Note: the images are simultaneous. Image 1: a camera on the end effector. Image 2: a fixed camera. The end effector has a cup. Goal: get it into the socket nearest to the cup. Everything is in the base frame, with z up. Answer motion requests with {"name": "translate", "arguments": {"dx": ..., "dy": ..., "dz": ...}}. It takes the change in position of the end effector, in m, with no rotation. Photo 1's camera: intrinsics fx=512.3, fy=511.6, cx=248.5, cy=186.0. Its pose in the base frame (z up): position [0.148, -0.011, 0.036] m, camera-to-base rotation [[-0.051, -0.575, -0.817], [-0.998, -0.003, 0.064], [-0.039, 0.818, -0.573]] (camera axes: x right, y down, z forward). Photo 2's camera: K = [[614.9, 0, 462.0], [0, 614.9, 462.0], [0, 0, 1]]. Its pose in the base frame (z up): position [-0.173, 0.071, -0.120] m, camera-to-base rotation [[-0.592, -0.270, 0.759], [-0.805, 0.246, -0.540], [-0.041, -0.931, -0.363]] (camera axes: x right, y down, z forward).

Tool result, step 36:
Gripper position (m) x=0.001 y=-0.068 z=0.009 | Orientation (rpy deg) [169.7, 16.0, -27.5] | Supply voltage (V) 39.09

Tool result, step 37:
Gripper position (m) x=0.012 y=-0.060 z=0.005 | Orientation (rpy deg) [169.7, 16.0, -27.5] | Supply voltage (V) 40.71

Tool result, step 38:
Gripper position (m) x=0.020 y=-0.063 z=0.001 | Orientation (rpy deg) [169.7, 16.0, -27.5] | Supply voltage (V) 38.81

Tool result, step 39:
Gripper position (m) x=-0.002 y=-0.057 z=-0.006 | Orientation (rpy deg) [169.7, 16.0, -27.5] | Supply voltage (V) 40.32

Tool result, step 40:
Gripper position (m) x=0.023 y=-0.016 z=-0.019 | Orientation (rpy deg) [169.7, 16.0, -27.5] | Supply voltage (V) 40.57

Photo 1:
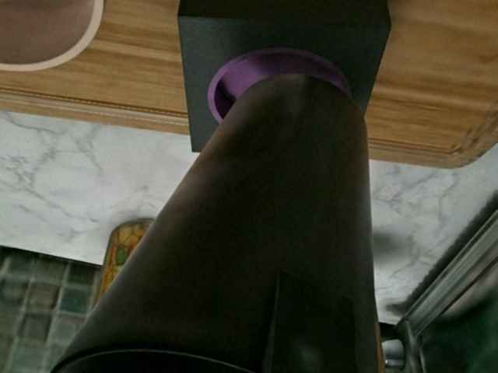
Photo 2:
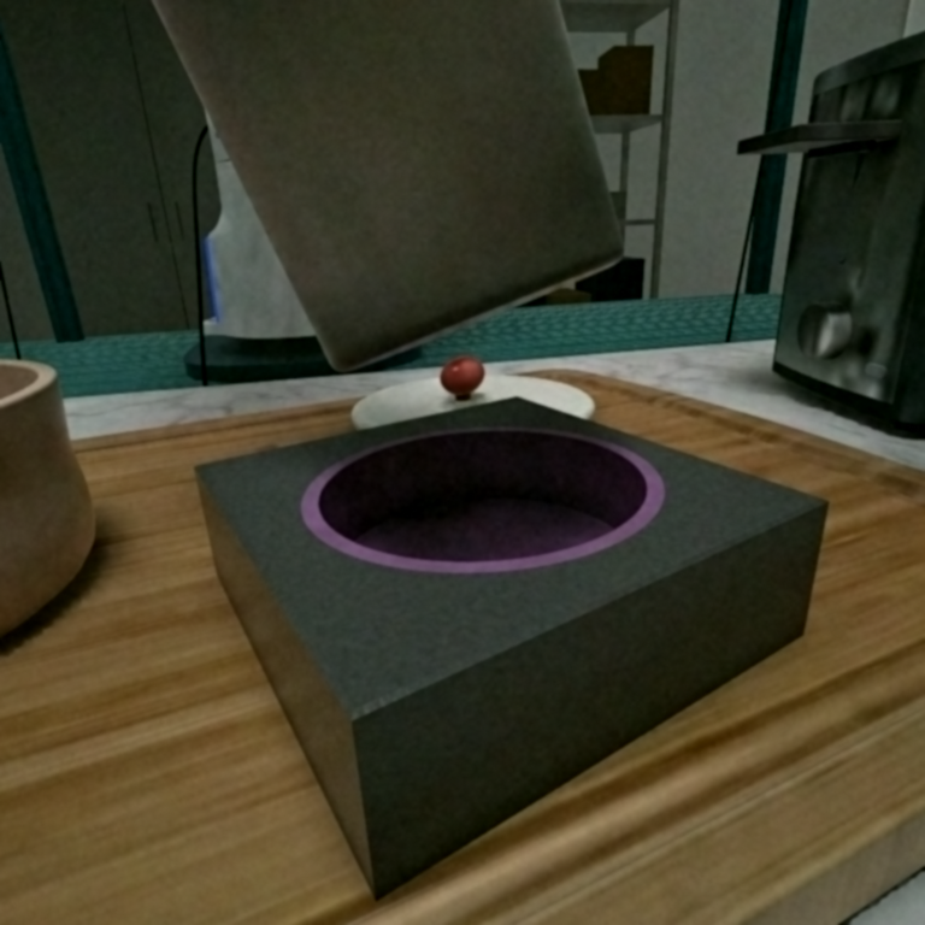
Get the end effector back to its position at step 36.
{"name": "translate", "arguments": {"dx": -0.022, "dy": -0.052, "dz": 0.028}}
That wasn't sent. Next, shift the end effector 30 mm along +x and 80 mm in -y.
{"name": "translate", "arguments": {"dx": 0.030, "dy": -0.080, "dz": 0.000}}
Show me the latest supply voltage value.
40.57 V
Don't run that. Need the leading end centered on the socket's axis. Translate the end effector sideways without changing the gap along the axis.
{"name": "translate", "arguments": {"dx": -0.012, "dy": 0.010, "dz": 0.000}}
